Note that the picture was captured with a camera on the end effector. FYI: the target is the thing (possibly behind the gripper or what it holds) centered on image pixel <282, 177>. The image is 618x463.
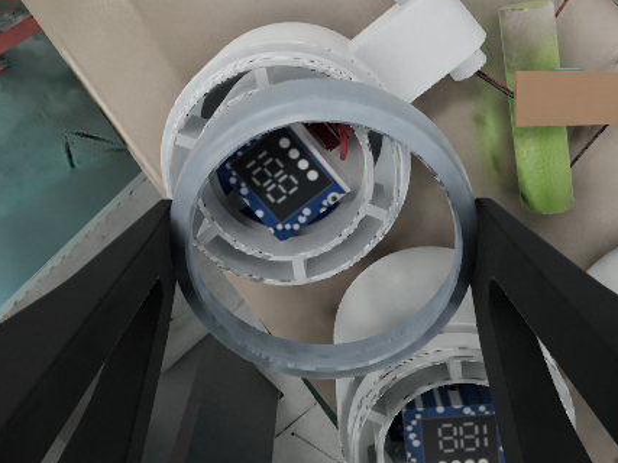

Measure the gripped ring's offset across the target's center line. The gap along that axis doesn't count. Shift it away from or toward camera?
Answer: Toward
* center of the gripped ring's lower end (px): (322, 221)
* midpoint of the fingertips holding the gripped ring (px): (322, 223)
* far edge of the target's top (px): (273, 287)
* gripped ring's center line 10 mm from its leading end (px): (322, 247)
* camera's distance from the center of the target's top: 13.0 cm
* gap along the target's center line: 9.6 mm
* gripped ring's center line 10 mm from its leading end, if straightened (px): (322, 244)
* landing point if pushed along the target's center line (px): (322, 201)
